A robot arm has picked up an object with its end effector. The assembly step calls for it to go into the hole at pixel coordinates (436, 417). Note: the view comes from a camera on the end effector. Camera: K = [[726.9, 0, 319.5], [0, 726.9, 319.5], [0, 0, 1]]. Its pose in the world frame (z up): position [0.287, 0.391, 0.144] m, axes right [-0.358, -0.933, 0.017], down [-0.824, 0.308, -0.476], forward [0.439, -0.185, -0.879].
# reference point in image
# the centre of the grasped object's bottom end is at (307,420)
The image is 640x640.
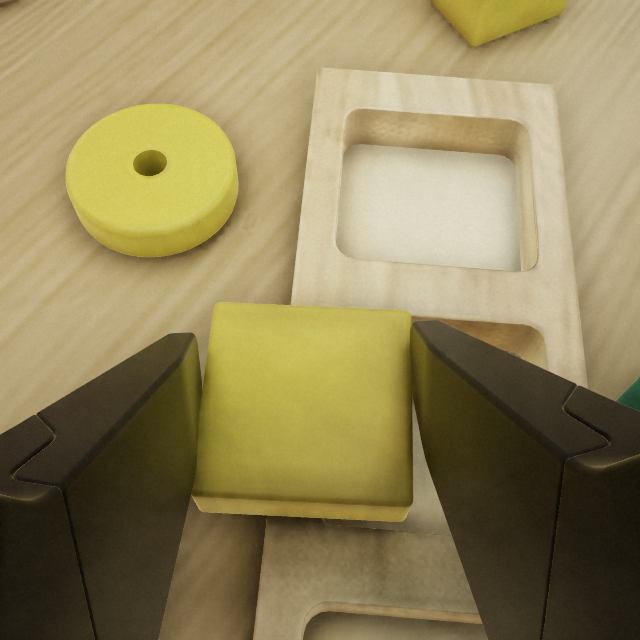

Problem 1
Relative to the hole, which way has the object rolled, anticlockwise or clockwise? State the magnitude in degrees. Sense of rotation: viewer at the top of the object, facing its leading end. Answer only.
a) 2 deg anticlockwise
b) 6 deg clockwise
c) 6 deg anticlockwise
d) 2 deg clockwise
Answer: a
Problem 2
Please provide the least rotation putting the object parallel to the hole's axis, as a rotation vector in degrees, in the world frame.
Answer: [1, 0, 0]
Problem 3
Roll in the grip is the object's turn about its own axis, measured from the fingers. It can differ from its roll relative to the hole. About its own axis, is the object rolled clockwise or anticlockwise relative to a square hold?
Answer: clockwise
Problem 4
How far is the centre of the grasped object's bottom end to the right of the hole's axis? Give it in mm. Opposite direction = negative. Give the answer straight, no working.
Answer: -20.7
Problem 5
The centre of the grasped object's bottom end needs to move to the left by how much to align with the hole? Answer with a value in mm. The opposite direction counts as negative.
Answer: -20.7
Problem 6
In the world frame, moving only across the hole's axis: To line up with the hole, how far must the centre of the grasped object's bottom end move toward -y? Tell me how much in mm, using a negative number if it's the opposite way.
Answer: 21.7
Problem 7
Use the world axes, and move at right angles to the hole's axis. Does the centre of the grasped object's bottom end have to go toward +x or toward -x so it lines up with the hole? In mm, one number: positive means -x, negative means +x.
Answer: 5.1
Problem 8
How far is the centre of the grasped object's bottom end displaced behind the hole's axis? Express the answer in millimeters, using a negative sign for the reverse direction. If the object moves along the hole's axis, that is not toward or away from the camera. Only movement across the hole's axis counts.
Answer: -8.3
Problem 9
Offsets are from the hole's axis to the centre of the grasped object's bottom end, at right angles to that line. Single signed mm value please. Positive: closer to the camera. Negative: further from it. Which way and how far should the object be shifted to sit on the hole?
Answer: -8.3
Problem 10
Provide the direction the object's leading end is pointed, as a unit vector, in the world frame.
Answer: [0.00, -0.01, -1.00]
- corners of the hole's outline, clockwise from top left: (329,308), (544,325), (561,545), (310,523)
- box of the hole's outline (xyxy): [310, 308, 561, 545]
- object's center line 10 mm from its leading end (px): (306,397)
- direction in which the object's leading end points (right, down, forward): [0.00, 0.48, 0.88]
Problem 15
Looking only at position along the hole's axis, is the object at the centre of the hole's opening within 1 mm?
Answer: no
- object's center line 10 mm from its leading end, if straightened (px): (307,397)
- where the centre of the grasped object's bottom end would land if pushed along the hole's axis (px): (307,432)
